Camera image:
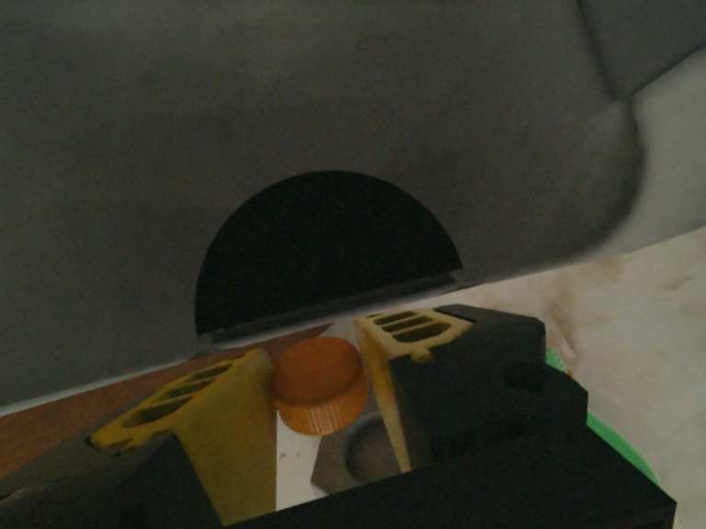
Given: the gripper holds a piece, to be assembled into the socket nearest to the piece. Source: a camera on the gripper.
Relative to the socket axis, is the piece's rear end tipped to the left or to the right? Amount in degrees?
0°
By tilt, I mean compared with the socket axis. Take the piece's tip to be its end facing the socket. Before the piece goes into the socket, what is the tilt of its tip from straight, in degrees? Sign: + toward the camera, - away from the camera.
-3°
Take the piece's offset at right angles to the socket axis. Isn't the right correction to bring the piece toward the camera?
No
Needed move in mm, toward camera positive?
-1.0 mm
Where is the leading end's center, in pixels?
(323, 394)
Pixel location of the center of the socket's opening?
(382, 444)
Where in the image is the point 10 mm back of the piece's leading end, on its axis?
(316, 372)
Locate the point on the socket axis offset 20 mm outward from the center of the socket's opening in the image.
(373, 406)
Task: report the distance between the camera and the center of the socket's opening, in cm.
14.3 cm
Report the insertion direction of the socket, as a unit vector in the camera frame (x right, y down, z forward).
[0.19, 0.89, 0.41]
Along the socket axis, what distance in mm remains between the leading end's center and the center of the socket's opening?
33.4 mm
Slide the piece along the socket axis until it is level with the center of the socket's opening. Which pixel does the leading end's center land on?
(344, 459)
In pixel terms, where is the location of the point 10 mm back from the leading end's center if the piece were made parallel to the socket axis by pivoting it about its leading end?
(316, 370)
